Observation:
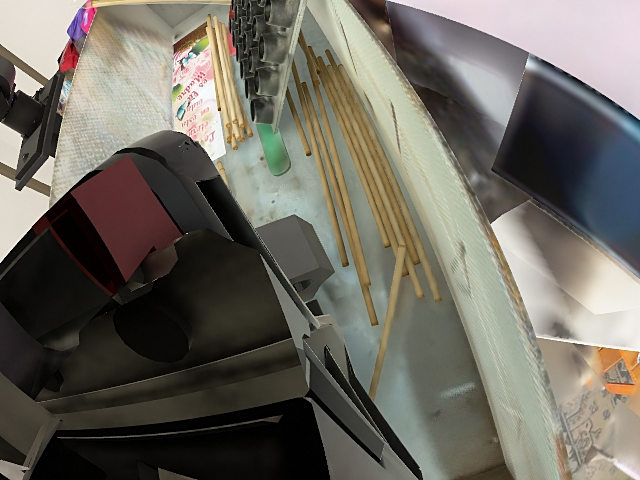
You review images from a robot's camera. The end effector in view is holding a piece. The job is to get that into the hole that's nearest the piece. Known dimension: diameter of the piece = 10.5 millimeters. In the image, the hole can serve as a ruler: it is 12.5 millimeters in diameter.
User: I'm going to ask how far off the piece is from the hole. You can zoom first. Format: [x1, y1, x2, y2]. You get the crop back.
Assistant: [250, 250, 350, 350]
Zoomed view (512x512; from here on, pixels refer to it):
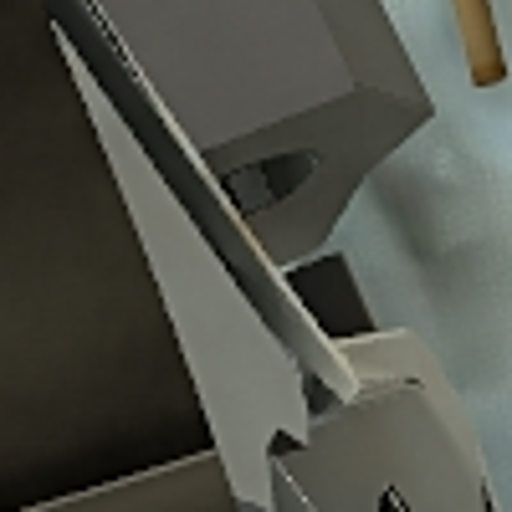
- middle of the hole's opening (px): [245, 192]
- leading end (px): [285, 278]
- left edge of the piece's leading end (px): [227, 304]
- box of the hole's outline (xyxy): [172, 154, 316, 228]
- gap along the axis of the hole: 6 mm
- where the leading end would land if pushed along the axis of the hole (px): [258, 217]
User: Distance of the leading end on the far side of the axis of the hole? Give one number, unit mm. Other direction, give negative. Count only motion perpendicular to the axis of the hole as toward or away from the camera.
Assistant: 9
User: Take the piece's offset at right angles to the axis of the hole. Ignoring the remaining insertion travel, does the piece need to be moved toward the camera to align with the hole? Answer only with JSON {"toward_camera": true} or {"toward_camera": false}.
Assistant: {"toward_camera": true}
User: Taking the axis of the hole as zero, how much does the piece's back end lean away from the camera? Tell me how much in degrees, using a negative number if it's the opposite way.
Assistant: 7.9
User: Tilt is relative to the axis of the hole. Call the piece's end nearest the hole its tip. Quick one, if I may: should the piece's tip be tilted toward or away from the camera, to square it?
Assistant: Away
